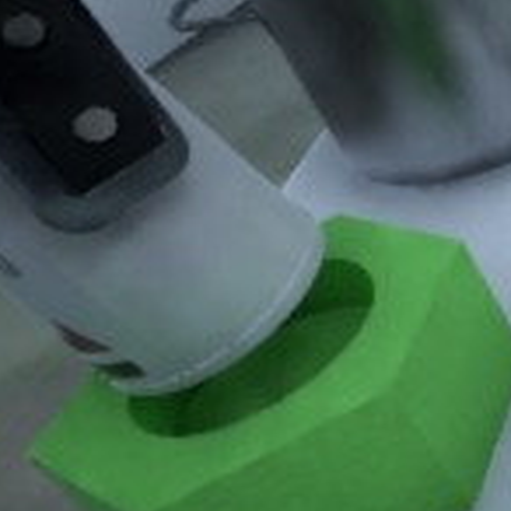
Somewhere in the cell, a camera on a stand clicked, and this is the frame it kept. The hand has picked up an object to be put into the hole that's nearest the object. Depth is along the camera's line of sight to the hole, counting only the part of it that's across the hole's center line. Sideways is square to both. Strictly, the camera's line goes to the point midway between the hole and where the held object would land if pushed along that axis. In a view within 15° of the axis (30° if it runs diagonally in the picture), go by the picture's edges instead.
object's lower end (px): (218, 297)
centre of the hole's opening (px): (254, 339)
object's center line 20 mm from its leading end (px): (137, 222)
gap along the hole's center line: 6.5 mm
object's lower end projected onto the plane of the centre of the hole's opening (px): (238, 323)
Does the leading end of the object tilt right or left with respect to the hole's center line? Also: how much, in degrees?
right, 8.1°
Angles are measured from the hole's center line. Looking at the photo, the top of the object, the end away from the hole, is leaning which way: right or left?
left
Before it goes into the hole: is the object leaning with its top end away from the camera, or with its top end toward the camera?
toward
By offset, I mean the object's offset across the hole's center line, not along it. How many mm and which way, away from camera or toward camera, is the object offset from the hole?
9.1 mm away from the camera.
